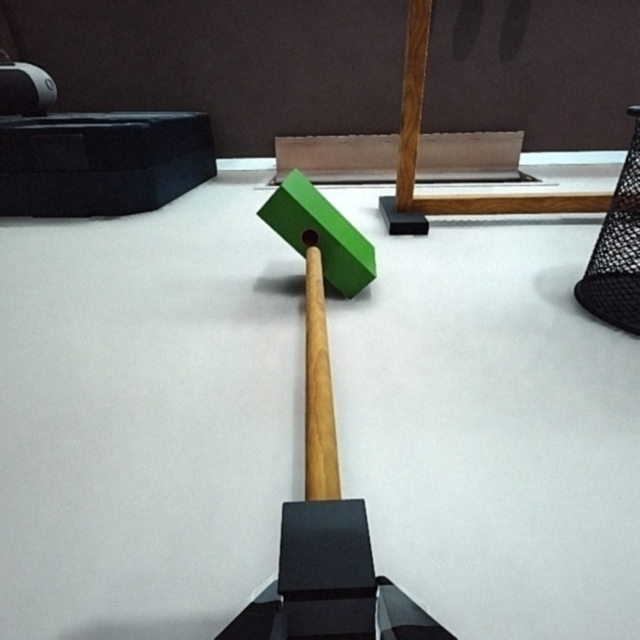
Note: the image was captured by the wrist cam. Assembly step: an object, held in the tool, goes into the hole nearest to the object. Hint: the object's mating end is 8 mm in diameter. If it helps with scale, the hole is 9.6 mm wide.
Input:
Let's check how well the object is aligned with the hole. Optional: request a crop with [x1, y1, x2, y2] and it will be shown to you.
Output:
[260, 200, 360, 300]
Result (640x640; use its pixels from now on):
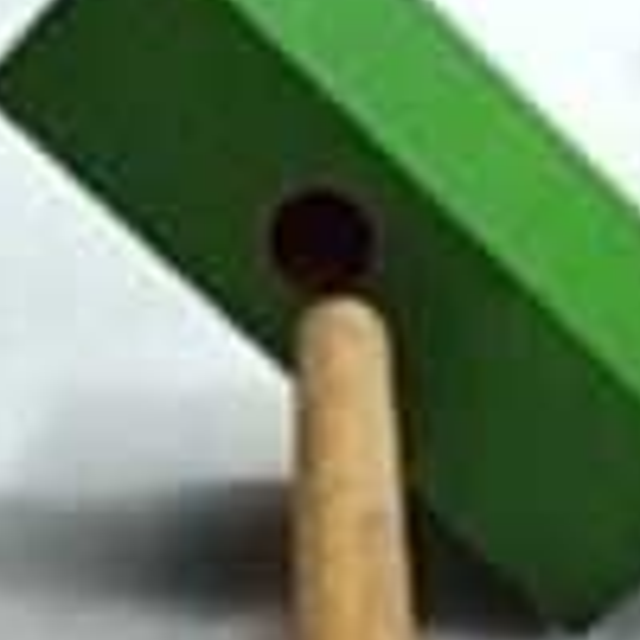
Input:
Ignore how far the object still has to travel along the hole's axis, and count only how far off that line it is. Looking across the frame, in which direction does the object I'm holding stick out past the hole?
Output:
To the right.
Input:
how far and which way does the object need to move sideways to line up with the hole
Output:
4.3 mm left
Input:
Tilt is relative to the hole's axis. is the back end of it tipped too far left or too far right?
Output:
right
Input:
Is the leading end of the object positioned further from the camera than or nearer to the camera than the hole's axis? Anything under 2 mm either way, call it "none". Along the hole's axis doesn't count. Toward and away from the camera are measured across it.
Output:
Further
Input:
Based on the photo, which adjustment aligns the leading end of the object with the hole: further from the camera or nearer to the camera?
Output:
Nearer
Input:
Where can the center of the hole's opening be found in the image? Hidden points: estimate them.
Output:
[320, 241]
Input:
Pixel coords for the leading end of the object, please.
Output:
[340, 338]
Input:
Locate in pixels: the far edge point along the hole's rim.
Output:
[304, 290]
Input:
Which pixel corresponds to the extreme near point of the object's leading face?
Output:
[354, 296]
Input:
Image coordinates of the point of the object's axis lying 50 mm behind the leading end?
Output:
[351, 597]
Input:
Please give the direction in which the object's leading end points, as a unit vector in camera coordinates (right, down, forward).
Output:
[-0.03, -0.51, 0.86]
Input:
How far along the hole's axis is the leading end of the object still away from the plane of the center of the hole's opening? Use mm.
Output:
6.9 mm
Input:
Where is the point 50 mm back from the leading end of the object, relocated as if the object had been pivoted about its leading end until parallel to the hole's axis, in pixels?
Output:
[261, 595]
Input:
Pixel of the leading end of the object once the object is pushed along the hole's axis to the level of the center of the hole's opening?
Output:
[348, 310]
